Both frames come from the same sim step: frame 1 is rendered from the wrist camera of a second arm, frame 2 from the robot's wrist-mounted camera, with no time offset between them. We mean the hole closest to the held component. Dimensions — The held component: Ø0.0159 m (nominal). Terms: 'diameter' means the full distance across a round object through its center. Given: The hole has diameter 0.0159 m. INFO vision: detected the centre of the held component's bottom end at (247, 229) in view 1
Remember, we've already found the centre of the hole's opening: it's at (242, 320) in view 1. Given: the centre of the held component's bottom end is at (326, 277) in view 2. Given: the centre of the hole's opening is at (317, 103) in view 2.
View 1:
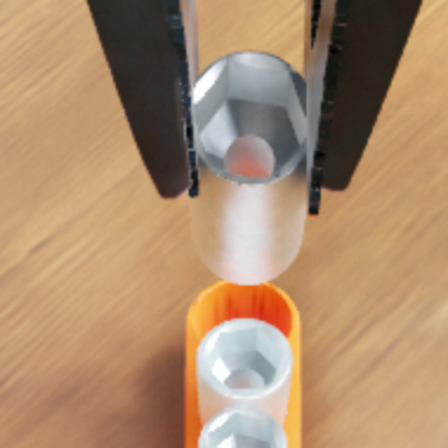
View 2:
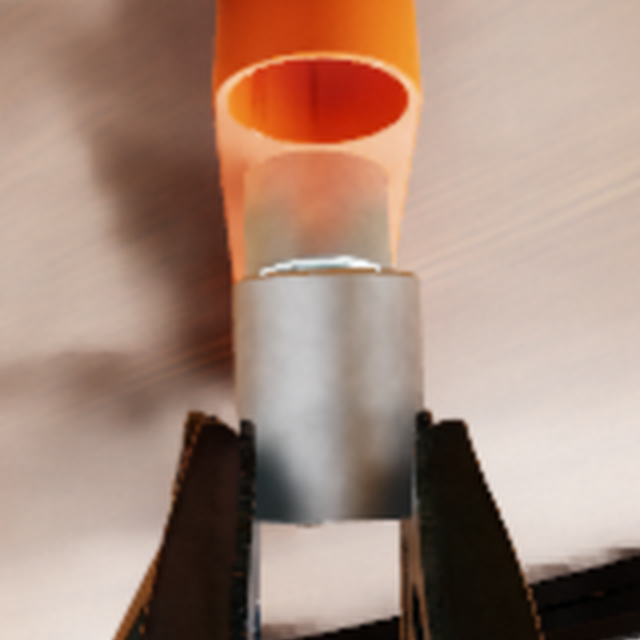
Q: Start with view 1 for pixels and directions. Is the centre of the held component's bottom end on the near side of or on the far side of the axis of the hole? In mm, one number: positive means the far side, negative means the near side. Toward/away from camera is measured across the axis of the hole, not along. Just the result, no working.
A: -0.3
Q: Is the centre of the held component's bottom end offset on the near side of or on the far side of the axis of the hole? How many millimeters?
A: Near side, 0.3 mm
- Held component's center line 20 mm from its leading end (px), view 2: (334, 513)
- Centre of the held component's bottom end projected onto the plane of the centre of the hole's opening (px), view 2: (323, 104)
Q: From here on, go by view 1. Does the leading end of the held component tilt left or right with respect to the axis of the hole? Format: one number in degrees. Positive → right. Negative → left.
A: -1.1
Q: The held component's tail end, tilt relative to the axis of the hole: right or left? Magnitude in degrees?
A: Right, 1.1°
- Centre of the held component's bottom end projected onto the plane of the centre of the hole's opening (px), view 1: (245, 321)
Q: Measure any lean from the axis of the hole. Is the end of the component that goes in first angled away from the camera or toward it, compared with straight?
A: away
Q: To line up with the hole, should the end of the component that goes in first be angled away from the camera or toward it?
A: toward
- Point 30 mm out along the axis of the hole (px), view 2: (324, 426)
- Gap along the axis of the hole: 16.7 mm
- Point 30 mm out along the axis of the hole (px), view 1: (244, 131)
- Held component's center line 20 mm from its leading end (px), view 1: (252, 121)
